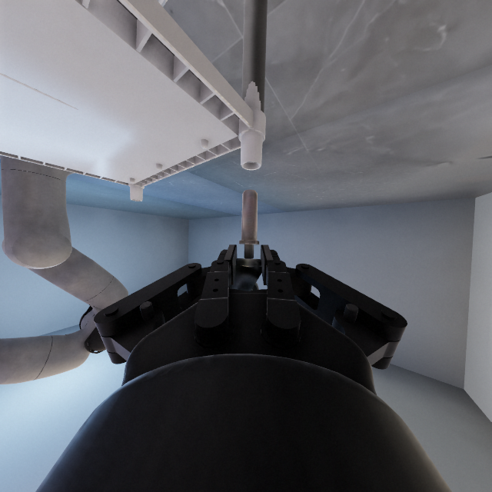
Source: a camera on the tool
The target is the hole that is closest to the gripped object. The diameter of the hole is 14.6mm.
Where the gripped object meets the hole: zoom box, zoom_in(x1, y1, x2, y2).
zoom_in(190, 140, 320, 270)
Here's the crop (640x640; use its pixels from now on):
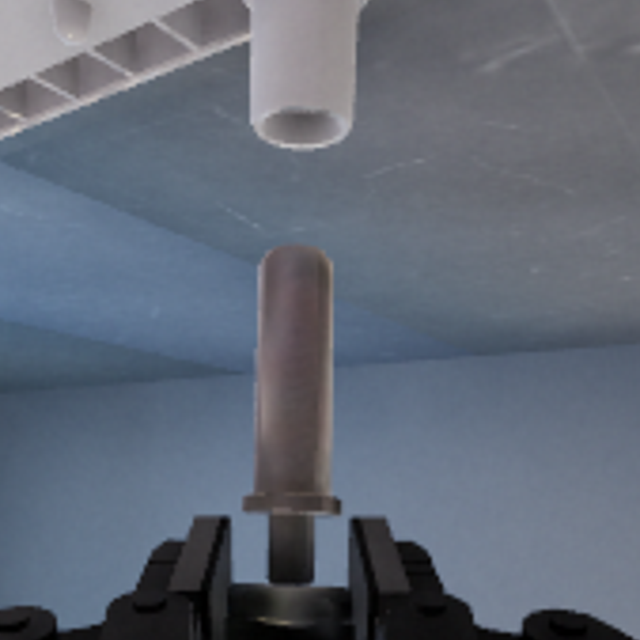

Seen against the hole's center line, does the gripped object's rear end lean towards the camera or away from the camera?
Towards

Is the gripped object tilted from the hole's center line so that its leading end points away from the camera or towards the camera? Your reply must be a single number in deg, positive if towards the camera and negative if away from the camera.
-5

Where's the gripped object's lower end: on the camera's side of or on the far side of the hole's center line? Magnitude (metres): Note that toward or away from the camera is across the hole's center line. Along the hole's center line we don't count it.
Camera's side, 0.0029 m

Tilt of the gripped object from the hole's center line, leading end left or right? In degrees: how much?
0°
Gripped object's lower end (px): (296, 255)
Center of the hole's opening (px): (301, 128)
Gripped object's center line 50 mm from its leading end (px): (287, 510)
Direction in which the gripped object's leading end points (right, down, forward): [0.04, -1.00, 0.05]
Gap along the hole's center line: 0.0257 m
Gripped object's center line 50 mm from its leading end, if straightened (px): (289, 510)
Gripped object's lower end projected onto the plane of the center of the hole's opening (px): (300, 121)
